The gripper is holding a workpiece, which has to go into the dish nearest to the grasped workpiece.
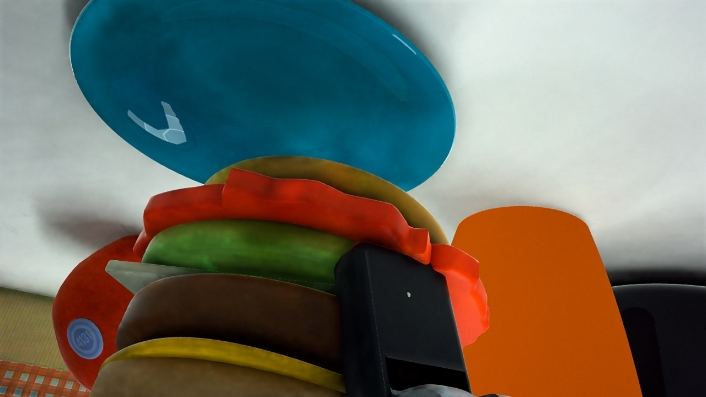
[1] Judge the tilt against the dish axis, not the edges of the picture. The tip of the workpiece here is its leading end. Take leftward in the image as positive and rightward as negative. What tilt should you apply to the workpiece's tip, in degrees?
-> 5.8°
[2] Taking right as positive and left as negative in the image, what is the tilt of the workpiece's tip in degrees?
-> 5.8°
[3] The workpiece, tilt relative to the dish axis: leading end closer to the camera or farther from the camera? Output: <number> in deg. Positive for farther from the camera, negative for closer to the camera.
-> 9.3
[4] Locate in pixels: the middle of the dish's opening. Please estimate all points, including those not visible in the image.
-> [268, 125]
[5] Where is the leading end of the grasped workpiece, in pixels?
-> [325, 232]
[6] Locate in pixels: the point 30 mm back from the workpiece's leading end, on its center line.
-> [293, 348]
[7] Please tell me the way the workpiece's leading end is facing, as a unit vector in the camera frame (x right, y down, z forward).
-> [0.19, -0.79, 0.58]
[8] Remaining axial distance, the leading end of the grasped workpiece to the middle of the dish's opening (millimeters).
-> 27.5 mm
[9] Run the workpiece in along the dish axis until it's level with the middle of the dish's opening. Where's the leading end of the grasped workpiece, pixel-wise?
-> [340, 138]
